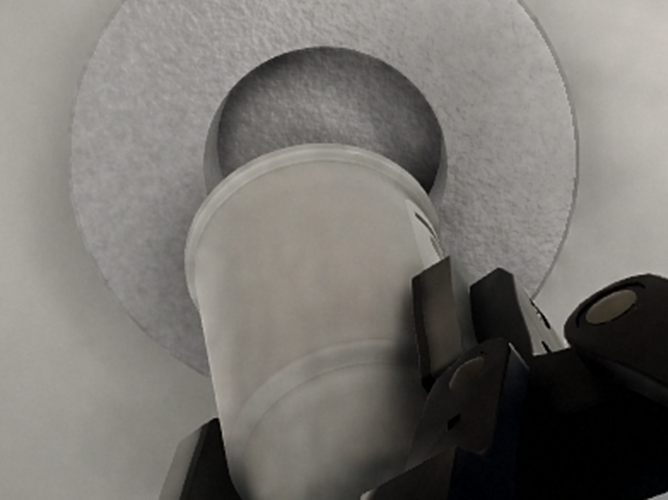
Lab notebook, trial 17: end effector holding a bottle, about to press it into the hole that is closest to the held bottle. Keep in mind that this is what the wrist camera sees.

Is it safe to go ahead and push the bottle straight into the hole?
Not yet. Swing the bottle's rear end 9 deg to the left and 17 deg toward the top of the picture, pivoting on its leading end. Move the bottle 1 mm to the right and 11 mm toward the top of the picture. Then guide it straight in.
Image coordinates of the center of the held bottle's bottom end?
(314, 254)
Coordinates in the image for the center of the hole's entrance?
(326, 167)
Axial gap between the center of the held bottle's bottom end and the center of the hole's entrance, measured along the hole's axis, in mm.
Hard to tell when looking along the axis: probably 15 to 39 mm. A side view would settle it.
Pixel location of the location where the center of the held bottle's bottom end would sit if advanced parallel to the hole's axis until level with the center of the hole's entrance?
(320, 222)
